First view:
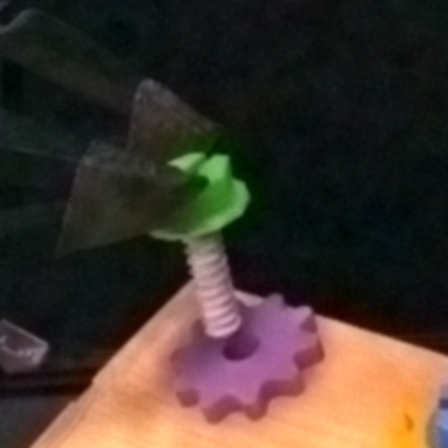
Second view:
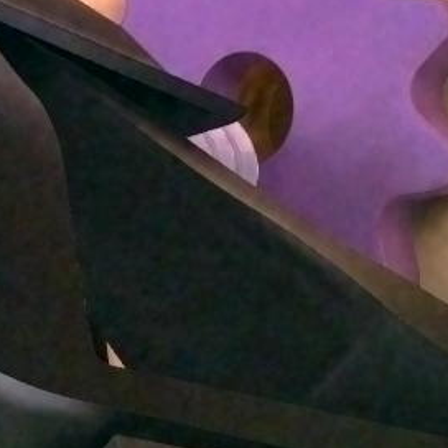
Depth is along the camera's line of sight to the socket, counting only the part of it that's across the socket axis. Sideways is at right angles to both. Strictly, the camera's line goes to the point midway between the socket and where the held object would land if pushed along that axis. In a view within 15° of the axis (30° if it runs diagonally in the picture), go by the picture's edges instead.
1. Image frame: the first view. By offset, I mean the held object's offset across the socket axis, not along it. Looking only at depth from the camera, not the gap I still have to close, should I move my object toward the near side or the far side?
Toward the near side.
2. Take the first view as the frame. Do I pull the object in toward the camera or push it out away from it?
Pull it in toward the camera, 5 mm.
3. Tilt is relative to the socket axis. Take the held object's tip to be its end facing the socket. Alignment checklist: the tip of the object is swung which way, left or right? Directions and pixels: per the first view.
left
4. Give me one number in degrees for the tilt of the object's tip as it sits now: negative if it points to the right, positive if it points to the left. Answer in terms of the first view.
+6°
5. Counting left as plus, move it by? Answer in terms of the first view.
-4 mm
